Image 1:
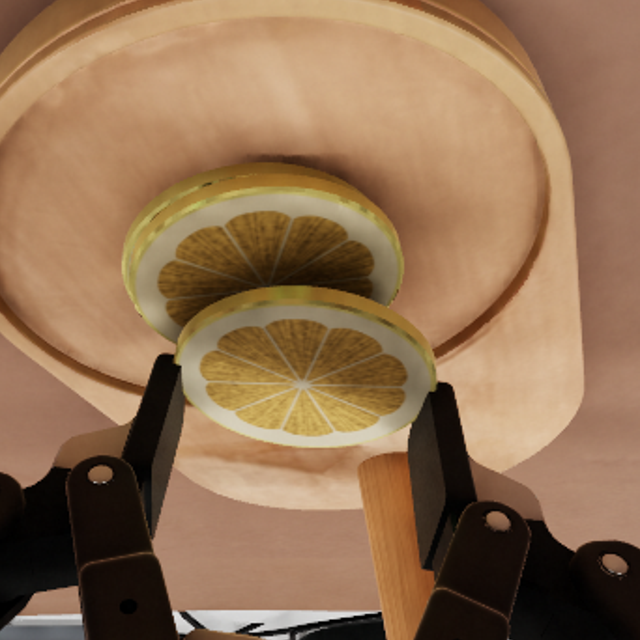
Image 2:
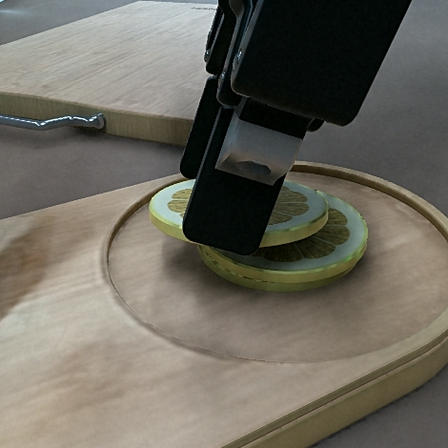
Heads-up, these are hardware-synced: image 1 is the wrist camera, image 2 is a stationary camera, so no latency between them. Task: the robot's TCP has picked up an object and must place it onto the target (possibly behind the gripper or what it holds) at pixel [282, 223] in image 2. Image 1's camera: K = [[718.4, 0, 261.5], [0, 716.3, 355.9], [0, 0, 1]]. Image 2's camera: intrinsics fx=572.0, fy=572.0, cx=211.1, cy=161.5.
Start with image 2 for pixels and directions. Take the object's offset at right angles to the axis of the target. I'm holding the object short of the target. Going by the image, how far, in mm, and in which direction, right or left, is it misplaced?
15.1 mm, left
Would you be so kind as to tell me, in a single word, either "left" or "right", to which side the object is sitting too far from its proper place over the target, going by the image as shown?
left
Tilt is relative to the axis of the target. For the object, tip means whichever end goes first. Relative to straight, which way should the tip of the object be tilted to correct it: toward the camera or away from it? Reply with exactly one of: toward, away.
away
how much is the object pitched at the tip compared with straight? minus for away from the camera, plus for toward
+10.0°
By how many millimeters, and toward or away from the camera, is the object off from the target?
10.6 mm toward the camera.
